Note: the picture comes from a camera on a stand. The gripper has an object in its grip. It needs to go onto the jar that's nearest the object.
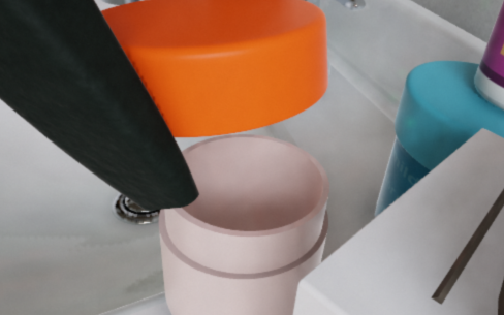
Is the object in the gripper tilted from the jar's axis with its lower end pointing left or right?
right

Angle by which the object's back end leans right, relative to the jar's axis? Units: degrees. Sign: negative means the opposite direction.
-10

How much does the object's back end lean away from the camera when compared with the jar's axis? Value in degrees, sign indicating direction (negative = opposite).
6

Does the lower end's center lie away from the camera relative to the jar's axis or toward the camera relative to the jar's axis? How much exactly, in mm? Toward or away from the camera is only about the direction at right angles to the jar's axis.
toward, 7 mm

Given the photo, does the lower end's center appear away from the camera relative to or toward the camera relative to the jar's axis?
toward

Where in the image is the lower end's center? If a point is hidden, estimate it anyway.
[218, 86]

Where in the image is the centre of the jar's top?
[250, 178]

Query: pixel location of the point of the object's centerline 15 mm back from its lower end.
[208, 25]

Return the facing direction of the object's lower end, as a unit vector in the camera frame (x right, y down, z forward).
[0.00, 0.85, 0.52]

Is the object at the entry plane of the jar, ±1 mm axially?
no

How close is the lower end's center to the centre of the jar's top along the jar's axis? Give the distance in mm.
35 mm

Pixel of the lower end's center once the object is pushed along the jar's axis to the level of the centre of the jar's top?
[217, 192]

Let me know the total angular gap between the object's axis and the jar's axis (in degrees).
11°
